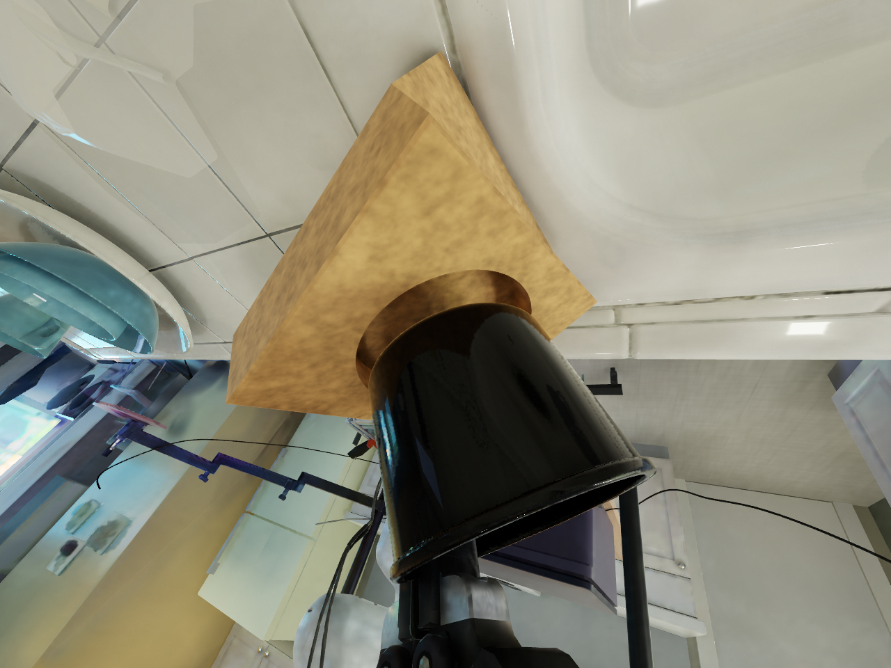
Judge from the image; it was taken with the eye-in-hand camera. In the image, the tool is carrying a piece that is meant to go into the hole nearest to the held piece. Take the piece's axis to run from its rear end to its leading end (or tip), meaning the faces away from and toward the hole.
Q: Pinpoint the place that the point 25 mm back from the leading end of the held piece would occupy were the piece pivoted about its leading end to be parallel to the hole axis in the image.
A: (481, 415)

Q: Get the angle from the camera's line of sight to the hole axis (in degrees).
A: 54

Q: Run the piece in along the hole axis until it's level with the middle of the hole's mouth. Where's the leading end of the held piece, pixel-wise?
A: (448, 348)

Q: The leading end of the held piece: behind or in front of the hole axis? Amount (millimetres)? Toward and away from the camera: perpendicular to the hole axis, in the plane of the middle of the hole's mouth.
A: 0 mm

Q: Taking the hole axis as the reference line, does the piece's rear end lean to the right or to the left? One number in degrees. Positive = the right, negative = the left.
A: -3

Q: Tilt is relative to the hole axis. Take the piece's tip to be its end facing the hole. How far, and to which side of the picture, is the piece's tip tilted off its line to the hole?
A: 3° to the right

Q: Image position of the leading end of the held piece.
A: (455, 362)

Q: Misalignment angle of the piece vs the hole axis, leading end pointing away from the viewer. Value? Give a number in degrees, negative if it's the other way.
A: -1

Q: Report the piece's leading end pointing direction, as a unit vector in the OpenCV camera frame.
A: [-0.31, -0.72, 0.62]

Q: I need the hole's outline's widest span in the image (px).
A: 188

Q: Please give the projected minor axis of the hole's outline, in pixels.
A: 114

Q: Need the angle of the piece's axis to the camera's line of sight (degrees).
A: 58

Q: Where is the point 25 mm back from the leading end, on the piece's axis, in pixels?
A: (478, 417)
